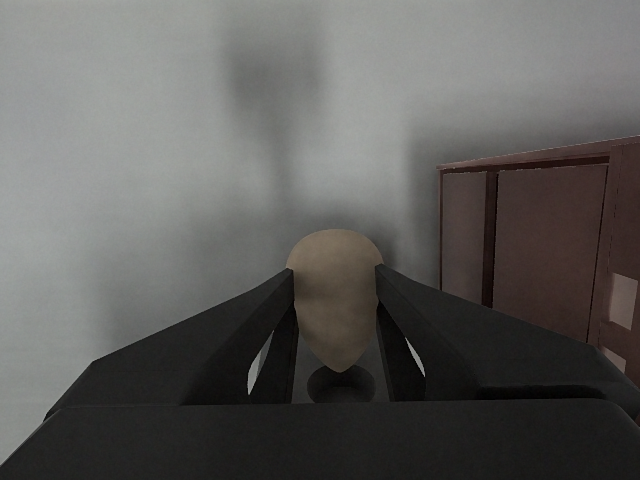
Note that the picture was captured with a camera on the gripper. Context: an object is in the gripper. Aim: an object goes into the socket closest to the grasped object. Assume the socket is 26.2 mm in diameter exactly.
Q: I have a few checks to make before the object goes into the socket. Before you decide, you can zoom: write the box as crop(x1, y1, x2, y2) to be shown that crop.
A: crop(210, 150, 540, 480)
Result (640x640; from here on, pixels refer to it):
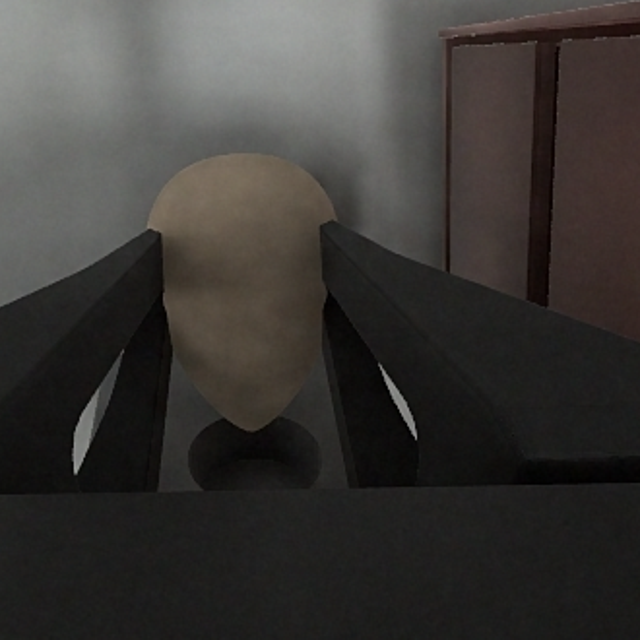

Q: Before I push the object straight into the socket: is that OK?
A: Not yet. Swing the object's rear end 11° closer to the camera, pivoting on its leading end. Shift the object 5.5 mm closer to the camera. Then push it straight in.

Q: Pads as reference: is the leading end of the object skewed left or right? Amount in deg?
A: 0°
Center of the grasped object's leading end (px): (251, 430)
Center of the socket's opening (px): (254, 454)
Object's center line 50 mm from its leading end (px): (239, 187)
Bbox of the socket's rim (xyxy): [187, 412, 321, 506]
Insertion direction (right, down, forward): [0.05, 0.98, 0.20]
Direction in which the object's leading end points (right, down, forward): [0.05, 1.00, 0.02]
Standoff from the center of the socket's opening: 1.1 mm
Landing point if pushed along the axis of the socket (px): (251, 435)
